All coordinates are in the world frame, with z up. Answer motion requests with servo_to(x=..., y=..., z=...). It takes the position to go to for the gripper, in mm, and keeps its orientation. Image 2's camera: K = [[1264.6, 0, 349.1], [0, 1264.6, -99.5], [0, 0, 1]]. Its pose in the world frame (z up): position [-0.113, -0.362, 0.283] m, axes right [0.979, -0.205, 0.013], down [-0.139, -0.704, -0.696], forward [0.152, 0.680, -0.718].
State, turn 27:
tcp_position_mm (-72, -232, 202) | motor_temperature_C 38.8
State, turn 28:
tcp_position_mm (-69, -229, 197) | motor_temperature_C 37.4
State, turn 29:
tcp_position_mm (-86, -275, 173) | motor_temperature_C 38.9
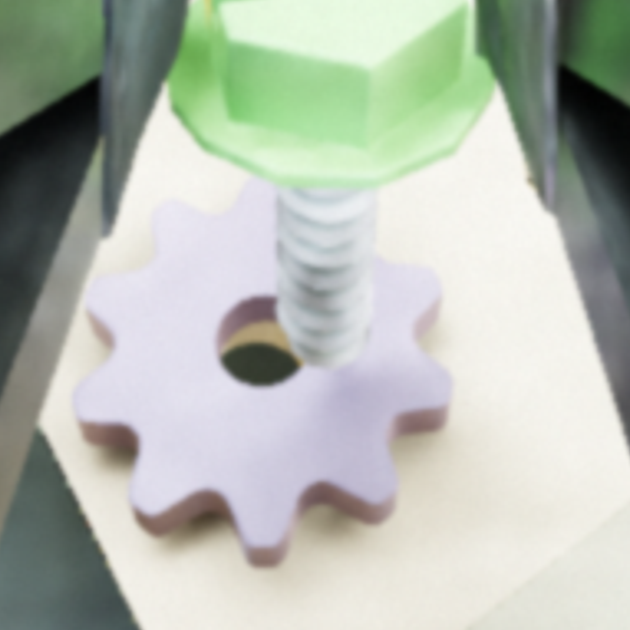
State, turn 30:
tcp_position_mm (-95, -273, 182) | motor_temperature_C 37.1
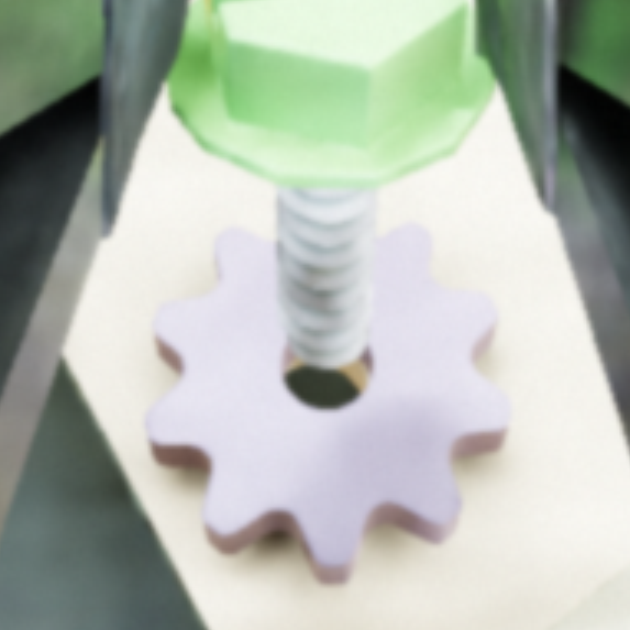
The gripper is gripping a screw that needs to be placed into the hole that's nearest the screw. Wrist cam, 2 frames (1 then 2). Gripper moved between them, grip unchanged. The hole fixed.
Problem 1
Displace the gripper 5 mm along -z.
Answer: servo_to(x=-95, y=-273, z=177)
